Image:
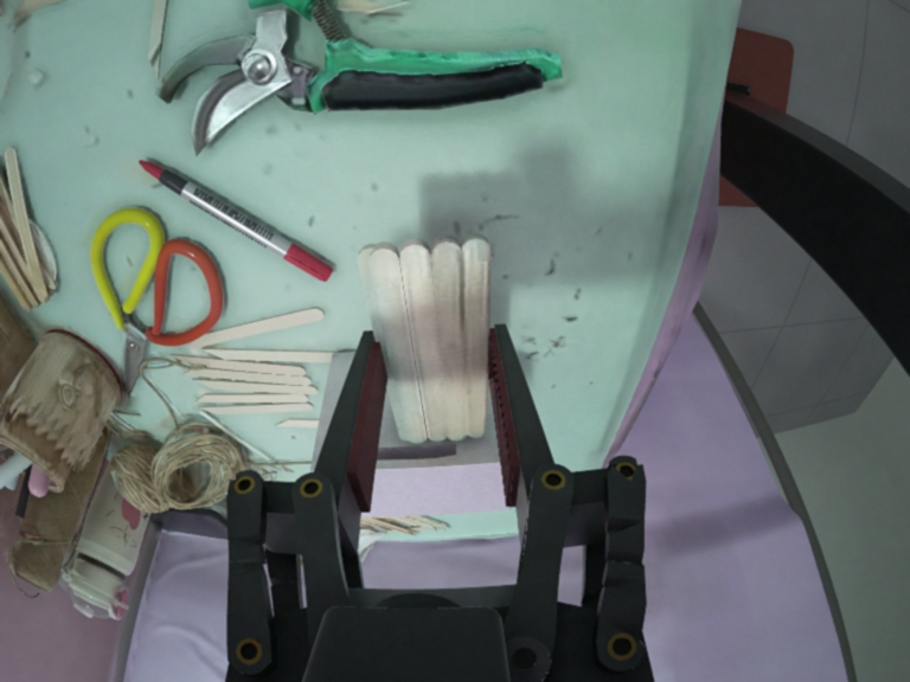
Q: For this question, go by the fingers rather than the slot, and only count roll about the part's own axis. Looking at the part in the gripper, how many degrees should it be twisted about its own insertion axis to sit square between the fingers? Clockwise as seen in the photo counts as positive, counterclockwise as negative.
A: 2.6°
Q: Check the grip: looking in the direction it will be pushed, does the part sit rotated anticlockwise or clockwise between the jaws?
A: It sits rotated anticlockwise between the jaws.
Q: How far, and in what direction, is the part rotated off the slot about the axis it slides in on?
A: 1.9 degrees counterclockwise
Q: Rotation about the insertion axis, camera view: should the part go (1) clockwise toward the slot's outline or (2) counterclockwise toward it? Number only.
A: 1
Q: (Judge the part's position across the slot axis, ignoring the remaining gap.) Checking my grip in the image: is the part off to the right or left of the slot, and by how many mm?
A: Right, 18.4 mm
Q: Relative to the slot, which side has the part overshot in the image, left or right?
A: Right
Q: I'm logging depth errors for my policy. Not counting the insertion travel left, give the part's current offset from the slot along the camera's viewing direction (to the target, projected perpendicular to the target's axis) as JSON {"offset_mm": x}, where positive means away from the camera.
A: {"offset_mm": 4.4}
